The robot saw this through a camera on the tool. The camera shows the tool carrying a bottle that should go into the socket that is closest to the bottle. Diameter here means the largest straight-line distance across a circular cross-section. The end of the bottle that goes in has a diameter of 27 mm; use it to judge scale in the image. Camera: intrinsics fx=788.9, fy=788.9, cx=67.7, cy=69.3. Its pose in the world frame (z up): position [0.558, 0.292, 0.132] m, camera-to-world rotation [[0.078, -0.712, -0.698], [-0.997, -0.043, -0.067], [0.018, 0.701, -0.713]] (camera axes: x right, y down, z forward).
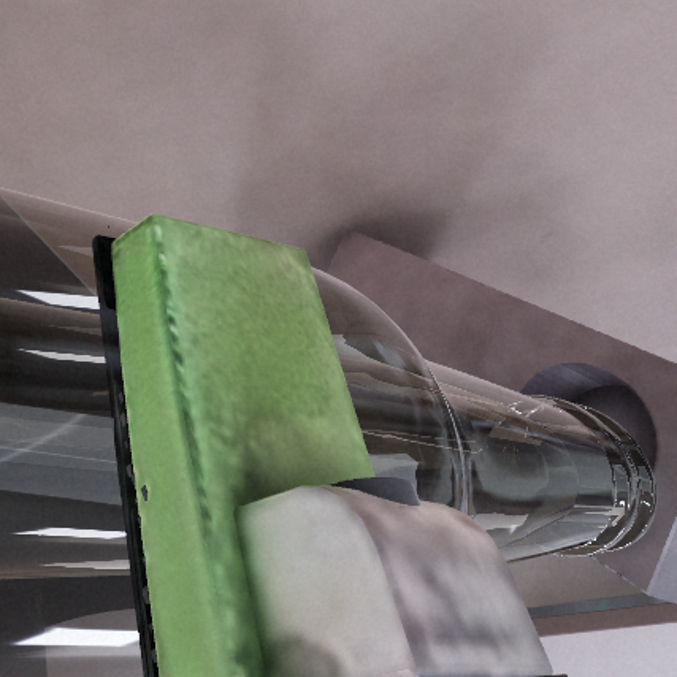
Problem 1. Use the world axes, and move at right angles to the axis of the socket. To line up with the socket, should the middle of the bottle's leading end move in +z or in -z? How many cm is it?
-z, 0.9 cm
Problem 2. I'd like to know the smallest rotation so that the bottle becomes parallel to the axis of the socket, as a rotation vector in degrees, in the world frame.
[-6, 4, -3]
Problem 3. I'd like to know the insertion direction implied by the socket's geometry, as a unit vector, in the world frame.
[-0.55, -0.84, 0.00]
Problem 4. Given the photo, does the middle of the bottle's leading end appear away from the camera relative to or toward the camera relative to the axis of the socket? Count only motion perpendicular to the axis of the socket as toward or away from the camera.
Toward
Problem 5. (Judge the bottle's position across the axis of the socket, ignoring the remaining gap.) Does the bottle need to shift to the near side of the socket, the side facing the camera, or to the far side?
far
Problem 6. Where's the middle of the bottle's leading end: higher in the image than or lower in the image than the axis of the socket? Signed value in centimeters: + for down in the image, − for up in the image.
0.8
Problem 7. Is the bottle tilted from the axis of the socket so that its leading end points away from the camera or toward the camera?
Away
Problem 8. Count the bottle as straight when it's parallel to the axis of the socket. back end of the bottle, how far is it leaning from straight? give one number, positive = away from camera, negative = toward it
-2.6°
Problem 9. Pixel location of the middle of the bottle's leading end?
(585, 475)
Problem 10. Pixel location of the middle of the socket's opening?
(579, 431)
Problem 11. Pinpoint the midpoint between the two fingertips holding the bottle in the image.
(57, 329)
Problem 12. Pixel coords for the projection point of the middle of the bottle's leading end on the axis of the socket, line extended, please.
(568, 426)
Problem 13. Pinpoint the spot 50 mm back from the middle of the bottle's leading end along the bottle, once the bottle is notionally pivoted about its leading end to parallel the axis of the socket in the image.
(435, 415)
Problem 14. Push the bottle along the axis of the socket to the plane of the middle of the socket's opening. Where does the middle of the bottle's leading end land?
(596, 479)
